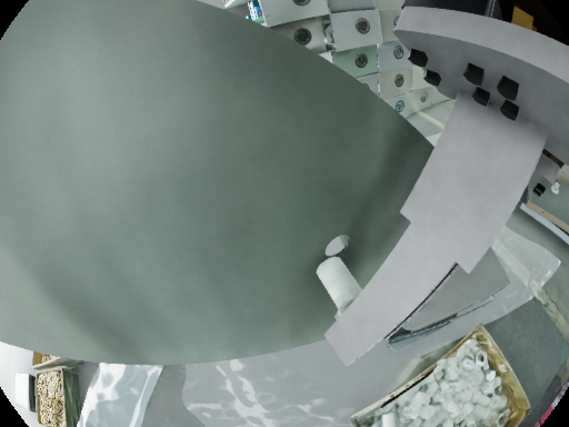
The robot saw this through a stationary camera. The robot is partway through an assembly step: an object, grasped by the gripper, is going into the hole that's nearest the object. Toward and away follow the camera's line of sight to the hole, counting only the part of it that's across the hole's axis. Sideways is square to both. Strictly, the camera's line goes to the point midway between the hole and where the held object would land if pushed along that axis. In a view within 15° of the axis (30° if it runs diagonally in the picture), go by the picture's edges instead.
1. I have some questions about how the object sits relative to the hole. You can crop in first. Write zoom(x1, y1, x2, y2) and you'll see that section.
zoom(280, 210, 400, 330)
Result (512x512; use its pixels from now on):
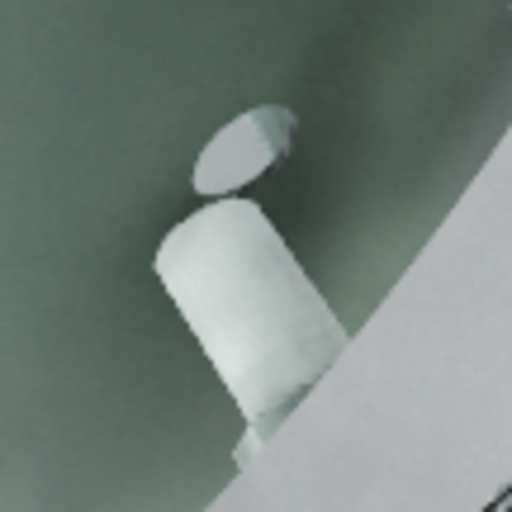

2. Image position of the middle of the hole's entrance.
(246, 154)

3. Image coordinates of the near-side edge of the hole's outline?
(225, 125)

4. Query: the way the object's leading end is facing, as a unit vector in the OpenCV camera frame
[-0.41, -0.66, 0.63]

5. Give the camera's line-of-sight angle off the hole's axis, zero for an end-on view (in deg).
57

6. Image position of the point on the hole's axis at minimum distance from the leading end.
(257, 168)

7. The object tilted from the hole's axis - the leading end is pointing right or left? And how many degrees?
3° right

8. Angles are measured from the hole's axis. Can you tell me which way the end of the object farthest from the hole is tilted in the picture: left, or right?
Left

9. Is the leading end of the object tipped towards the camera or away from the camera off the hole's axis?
Towards

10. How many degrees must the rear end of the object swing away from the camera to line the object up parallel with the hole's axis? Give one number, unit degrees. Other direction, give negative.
-8

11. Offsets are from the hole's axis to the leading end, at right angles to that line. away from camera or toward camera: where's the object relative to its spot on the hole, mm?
away from camera, 3.0 mm

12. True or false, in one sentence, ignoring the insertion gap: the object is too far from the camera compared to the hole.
True, it is too far from the camera.
